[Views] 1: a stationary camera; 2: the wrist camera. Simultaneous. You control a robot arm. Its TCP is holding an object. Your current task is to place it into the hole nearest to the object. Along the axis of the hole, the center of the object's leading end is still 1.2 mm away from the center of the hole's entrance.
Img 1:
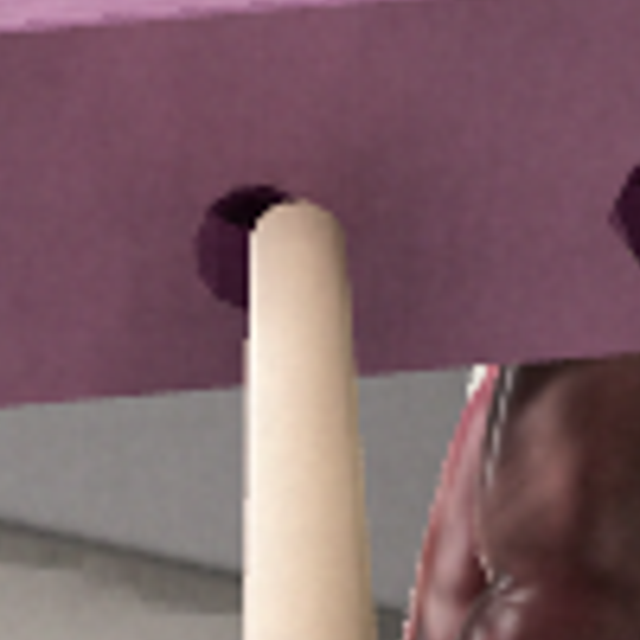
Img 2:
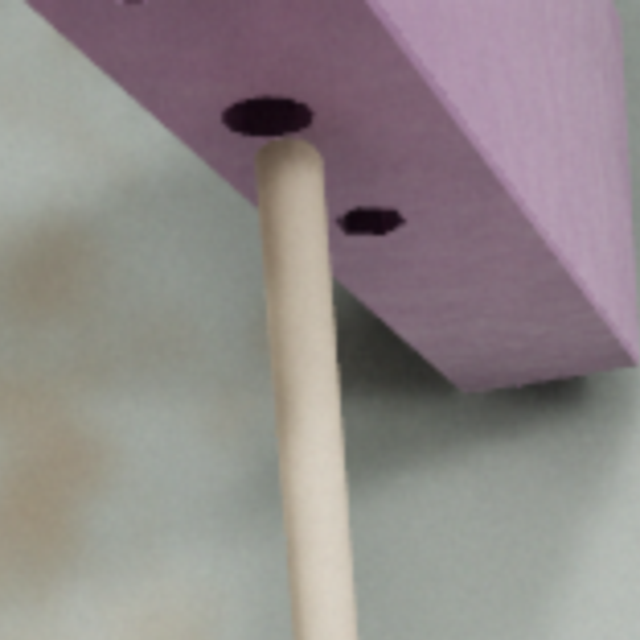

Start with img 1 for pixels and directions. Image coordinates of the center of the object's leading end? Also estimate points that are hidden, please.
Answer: [298, 244]
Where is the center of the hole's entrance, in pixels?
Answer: [256, 249]
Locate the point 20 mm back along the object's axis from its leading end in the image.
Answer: [305, 391]
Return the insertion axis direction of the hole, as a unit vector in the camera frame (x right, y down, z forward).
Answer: [-0.05, -0.39, 0.92]
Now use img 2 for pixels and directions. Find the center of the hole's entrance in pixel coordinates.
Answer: [267, 117]
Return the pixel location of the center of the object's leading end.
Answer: [287, 149]
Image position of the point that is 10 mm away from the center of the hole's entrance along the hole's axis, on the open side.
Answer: [284, 296]
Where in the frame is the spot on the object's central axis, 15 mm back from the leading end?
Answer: [312, 409]
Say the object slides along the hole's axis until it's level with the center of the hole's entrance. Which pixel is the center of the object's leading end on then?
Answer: [285, 128]
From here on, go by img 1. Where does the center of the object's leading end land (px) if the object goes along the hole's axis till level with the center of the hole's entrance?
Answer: [297, 237]
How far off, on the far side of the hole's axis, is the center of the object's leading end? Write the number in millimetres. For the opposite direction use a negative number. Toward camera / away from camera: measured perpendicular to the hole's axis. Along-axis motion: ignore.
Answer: -0.4
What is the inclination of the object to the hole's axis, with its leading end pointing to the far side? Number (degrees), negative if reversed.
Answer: +1
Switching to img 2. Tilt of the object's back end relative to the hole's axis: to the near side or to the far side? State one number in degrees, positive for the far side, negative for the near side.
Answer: -1
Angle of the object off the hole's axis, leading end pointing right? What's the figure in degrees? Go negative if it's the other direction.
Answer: 0
